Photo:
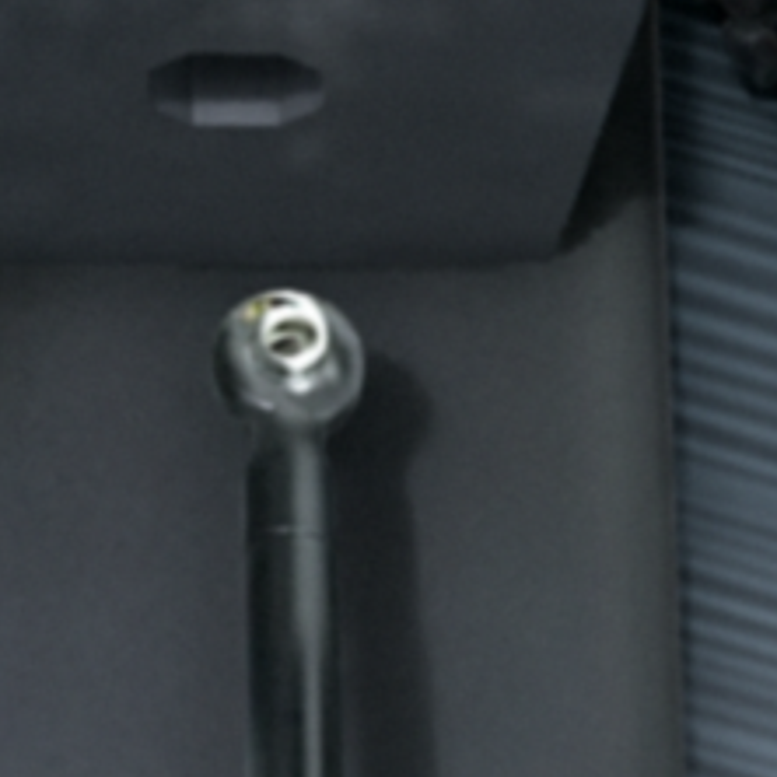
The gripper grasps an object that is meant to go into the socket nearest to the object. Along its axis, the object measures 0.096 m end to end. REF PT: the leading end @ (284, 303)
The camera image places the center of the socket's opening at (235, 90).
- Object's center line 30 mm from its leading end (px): (296, 736)
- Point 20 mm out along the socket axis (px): (242, 390)
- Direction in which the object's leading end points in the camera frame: [-0.04, -0.93, 0.36]
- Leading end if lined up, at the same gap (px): (239, 271)
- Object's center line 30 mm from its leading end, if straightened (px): (297, 760)
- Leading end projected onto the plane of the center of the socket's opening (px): (280, 129)

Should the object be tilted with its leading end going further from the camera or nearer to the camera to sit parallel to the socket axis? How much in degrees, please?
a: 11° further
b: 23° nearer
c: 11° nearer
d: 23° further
c

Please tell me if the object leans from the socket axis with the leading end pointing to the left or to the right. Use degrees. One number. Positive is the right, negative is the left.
0

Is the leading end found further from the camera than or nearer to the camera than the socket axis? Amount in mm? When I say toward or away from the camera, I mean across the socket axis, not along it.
Further, 4.9 mm

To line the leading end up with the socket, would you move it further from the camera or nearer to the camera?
Nearer
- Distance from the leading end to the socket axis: 5.7 mm
